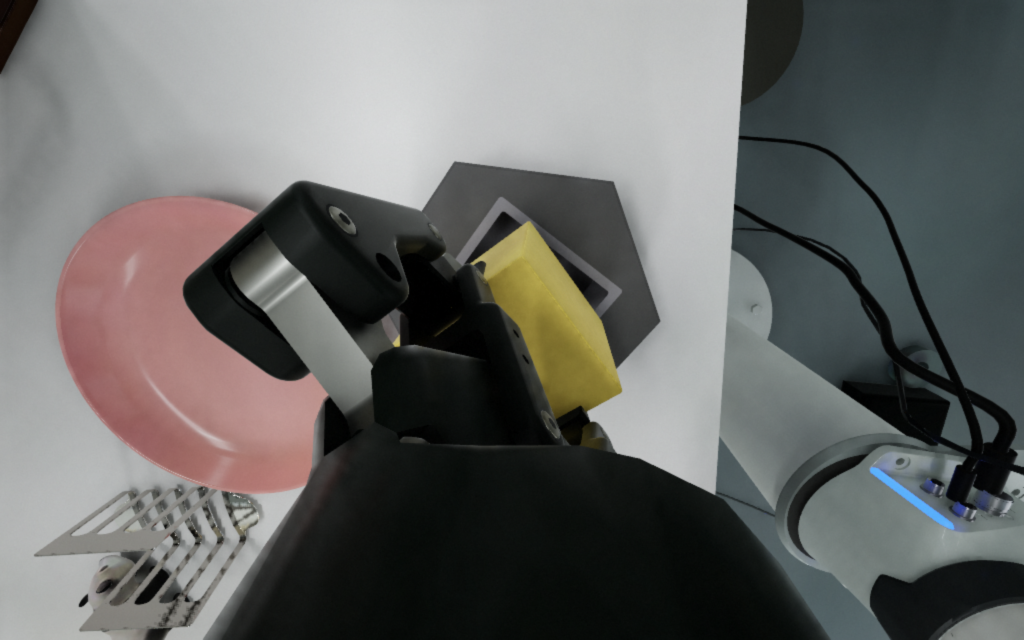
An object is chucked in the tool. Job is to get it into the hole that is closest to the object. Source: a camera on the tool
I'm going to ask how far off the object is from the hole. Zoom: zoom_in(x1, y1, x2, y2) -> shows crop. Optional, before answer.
zoom_in(360, 130, 670, 440)
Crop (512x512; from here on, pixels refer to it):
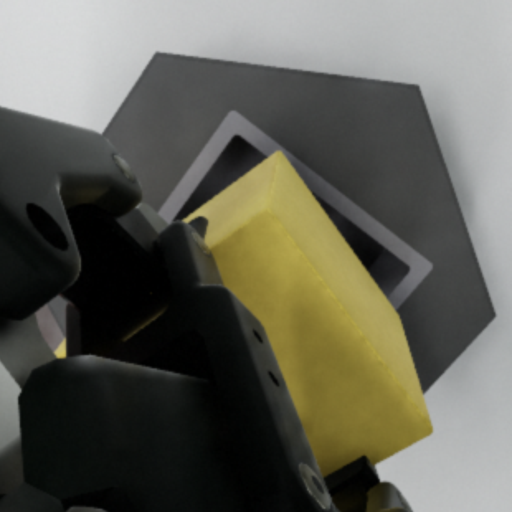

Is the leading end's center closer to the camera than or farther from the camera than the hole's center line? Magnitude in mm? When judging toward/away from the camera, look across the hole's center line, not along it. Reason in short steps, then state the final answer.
Leading end at [257, 292], hole at [259, 287]
Gap along the axis ≈ 7.8 mm
Pushed straight in, it lands at [258, 285]
Its miss has a component of 1.9 px closer to the camera
Scale that way ≈ 3.18 px/mm
Offset = 1.9 / 3.18 = 0.6 mm
So: Closer, 0.6 mm

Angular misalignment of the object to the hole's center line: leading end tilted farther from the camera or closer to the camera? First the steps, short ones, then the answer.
Leading end at [257, 292]
10 mm back along its center line: [255, 306]
If it were straight, that would be at [257, 303]
The difference has a component of 2.7 px farther from the camera
At about 3.43 px/mm, that's 2.7 / 3.43 = 0.8 mm
Its rear end leans asin(0.8 / 10) = 5° that way, so its leading end points closer to the camera
So: Closer

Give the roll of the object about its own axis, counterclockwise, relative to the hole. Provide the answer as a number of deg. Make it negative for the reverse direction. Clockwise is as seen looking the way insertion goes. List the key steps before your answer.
Across its leading end, its midline runs from [194, 211] to [316, 368]
Matched to the hole, that would run from [173, 231] to [338, 350]
So it's rolled about 17° clockwise
So: -17

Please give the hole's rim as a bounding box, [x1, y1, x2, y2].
[111, 132, 412, 422]

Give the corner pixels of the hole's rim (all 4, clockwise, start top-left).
[235, 132], [412, 268], [279, 422], [111, 305]

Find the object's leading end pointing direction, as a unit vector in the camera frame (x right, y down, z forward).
[0.07, -0.39, 0.92]

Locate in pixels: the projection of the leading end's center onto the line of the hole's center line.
[258, 294]
